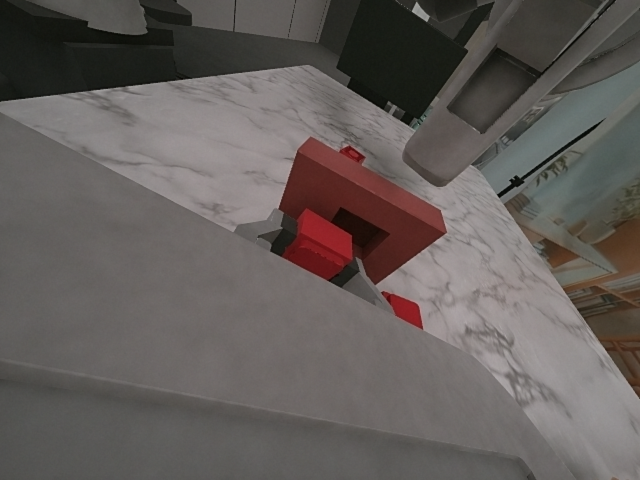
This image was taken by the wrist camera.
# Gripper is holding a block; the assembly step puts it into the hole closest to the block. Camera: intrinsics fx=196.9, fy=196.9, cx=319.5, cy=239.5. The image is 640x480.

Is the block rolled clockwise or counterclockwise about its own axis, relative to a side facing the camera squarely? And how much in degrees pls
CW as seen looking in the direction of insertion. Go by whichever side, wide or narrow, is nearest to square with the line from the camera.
27° clockwise

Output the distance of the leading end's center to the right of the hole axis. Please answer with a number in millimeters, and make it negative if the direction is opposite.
-21

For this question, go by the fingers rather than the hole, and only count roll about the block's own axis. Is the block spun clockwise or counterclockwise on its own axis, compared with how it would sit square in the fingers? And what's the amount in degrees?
2° counterclockwise

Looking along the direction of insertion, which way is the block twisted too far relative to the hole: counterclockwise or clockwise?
clockwise

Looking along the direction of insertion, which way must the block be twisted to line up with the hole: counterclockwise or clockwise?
counterclockwise
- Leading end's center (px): [314, 237]
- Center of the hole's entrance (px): [351, 237]
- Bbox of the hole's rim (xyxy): [318, 206, 390, 263]
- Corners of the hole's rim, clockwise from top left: [340, 206], [390, 233], [360, 263], [318, 241]
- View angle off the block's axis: 45°
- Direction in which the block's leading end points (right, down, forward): [0.09, -0.71, 0.70]
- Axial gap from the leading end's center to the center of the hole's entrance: 6 mm
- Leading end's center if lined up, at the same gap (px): [349, 245]
